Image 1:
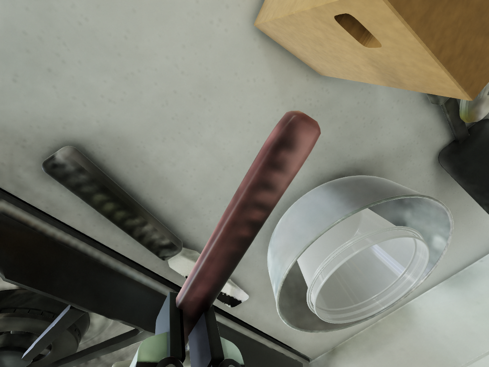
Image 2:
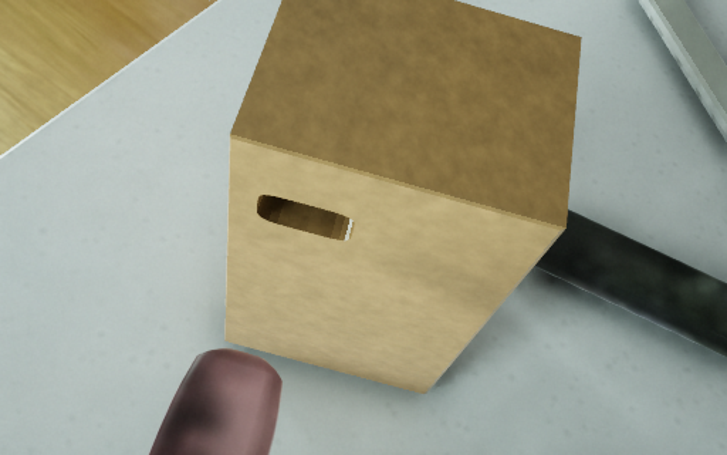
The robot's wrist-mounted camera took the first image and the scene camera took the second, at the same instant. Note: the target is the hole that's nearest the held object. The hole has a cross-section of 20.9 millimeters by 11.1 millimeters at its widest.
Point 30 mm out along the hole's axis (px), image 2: [265, 350]
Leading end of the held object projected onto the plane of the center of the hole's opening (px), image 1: [362, 25]
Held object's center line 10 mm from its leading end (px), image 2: [226, 410]
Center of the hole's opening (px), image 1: [358, 32]
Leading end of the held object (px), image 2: [243, 357]

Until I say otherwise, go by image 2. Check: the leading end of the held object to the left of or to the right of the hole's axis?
Left

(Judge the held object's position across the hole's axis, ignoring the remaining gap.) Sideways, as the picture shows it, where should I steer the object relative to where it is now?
Further right
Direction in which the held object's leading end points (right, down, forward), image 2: [0.21, -0.83, 0.52]

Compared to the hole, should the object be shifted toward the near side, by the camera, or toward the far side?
Toward the far side, 5.1 mm.

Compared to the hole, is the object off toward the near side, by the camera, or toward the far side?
Toward the near side, 5.1 mm.
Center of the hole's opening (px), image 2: [305, 218]
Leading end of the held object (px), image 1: [307, 115]
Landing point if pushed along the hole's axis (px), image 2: [292, 201]
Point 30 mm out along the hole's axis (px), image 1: [312, 106]
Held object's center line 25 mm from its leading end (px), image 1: [275, 168]
